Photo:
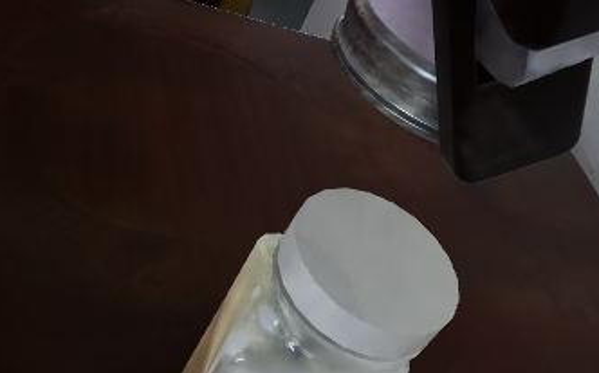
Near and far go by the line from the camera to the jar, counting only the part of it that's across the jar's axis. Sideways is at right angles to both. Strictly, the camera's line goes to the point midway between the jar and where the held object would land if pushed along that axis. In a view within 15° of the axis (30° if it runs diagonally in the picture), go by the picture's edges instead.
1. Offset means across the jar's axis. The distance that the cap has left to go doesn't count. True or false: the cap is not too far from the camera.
False
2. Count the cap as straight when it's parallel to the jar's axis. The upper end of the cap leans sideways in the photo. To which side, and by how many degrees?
Left, 6°
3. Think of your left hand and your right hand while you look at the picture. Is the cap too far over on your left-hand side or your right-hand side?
It's too far over on the left-hand side.
